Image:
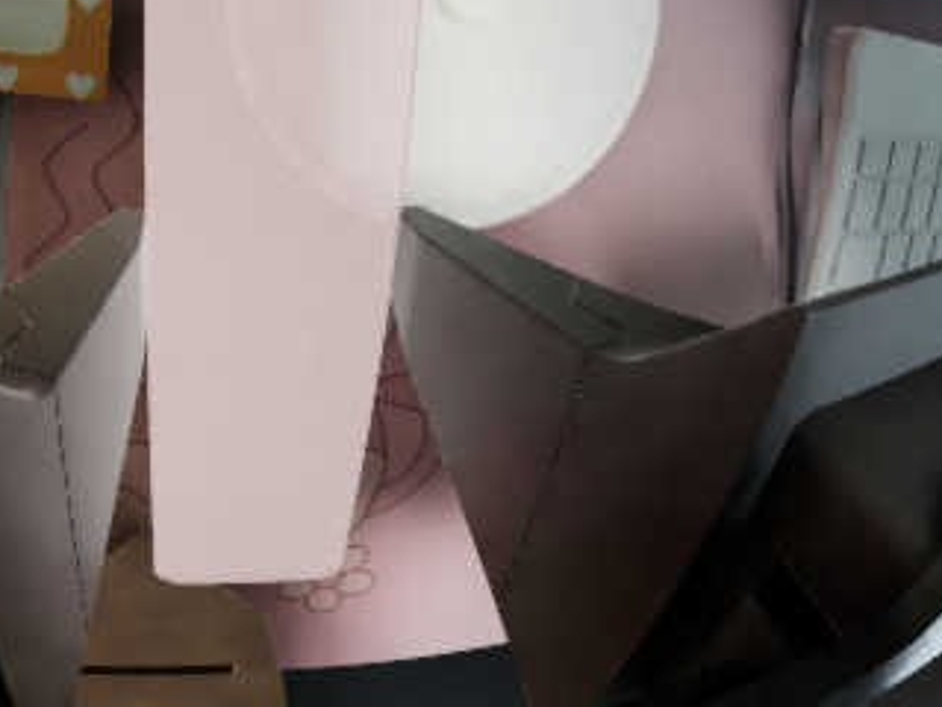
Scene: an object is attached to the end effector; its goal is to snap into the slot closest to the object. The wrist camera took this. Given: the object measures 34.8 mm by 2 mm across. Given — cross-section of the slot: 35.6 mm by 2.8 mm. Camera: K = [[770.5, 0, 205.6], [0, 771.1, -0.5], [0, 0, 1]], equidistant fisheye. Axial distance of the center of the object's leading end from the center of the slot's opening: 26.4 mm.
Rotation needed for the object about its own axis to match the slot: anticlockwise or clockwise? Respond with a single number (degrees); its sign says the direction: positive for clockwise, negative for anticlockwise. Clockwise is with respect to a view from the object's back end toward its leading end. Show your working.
Across its leading end, its midline runs from [157, 579] to [336, 573]
Matched to the slot, that would run from [157, 582] to [336, 571]
So it's rolled about 2° clockwise
So: -2
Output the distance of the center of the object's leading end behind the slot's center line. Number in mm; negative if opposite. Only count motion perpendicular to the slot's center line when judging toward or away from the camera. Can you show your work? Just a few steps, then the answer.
Leading end at [247, 578], slot at [145, 671]
Gap along the axis ≈ 26.4 mm
Pushed straight in, it lands at [243, 663]
Its miss has a component of 7.9 px away from the viewer
Scale that way ≈ 3.3 px/mm
Offset = 7.9 / 3.3 = 2.4 mm
So: +2.4
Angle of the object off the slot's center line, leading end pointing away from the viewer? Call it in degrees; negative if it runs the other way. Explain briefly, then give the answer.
Leading end at [247, 578]
50 mm back along its center line: [263, 391]
If it were straight, that would be at [256, 357]
The difference has a component of 28.9 px toward the viewer
At about 2.82 px/mm, that's 28.9 / 2.82 = 10.2 mm
Its back end leans asin(10.2 / 50) = 12° that way, so its leading end points away from the viewer
So: +12
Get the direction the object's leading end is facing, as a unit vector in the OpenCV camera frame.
[-0.02, 0.98, 0.19]
